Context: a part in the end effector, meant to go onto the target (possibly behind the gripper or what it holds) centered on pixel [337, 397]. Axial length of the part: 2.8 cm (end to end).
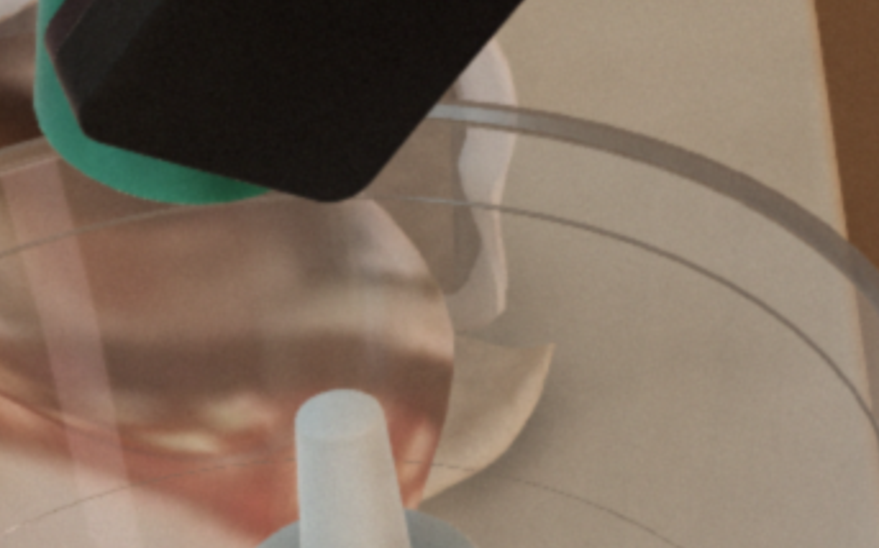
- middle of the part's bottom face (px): (181, 117)
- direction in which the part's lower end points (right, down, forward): [-0.05, 0.68, 0.73]
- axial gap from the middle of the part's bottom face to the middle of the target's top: 25.0 mm
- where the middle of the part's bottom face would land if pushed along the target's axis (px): (225, 443)
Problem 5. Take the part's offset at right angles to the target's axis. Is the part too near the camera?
Yes
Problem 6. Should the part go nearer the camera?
No
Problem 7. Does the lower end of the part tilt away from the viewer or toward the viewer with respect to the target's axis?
away
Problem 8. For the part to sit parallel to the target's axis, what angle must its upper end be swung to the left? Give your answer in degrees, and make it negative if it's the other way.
12
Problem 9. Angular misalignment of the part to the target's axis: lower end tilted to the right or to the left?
left
